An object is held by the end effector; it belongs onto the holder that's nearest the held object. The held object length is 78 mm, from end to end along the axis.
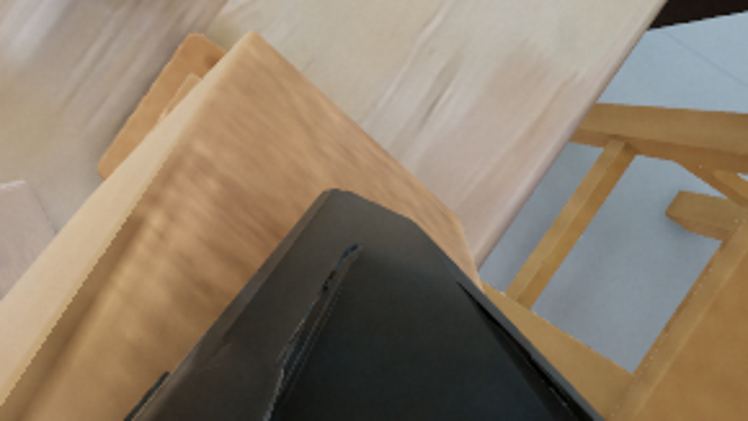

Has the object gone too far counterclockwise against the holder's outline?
No
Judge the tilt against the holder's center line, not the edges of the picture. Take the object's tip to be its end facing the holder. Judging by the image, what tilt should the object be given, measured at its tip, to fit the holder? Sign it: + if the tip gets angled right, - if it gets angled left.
-10°
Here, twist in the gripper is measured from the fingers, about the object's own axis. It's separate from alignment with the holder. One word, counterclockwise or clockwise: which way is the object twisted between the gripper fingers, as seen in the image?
clockwise
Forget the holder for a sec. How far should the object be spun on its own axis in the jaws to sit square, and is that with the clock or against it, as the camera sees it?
7 degrees against the clock
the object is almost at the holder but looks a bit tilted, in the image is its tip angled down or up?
its tip is angled up.
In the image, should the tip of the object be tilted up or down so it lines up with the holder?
down
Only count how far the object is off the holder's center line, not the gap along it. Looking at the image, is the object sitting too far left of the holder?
No
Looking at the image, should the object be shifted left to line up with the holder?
Yes
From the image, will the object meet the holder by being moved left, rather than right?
Yes
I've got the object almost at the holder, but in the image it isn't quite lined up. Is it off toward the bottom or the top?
bottom
